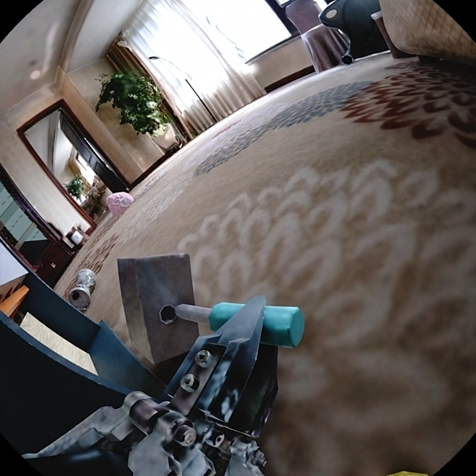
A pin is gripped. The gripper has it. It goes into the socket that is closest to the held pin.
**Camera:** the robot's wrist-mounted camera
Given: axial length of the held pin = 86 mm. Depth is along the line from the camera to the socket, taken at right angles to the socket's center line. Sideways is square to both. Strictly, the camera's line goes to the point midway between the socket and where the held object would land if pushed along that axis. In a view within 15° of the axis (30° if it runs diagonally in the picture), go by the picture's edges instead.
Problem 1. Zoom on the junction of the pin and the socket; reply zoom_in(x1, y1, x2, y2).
zoom_in(110, 270, 210, 370)
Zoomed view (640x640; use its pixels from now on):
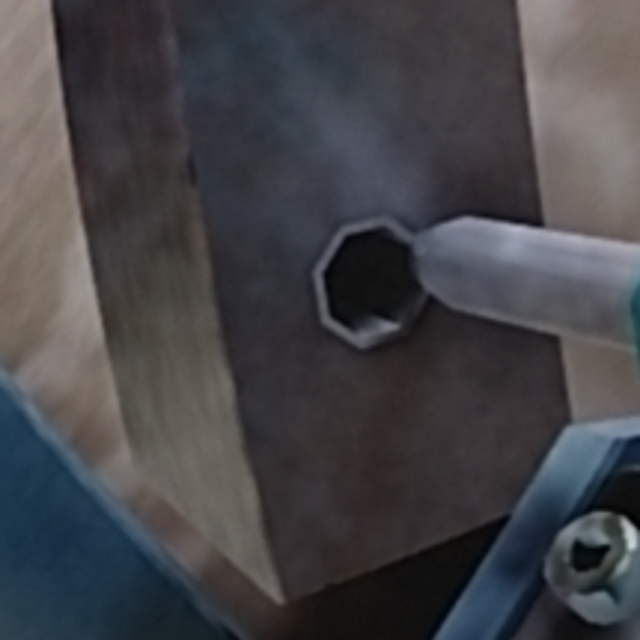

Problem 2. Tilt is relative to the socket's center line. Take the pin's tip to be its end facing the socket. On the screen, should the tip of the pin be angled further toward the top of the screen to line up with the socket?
Yes
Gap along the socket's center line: 2 mm
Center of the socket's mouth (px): [373, 282]
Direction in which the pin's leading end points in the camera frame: [-0.79, 0.12, 0.61]
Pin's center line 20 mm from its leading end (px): [546, 281]
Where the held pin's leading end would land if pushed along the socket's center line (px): [417, 252]

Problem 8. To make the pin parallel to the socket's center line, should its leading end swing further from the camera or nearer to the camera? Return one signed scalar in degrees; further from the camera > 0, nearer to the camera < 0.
3

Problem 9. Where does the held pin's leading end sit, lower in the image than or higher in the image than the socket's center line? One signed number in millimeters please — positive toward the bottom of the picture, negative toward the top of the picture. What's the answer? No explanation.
-5

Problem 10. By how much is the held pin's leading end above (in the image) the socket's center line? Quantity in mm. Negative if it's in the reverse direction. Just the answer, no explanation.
5
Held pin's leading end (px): [425, 255]

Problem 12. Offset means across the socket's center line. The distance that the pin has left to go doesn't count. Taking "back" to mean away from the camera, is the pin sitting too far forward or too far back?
too far back

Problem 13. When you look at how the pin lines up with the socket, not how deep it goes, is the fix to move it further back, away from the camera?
No
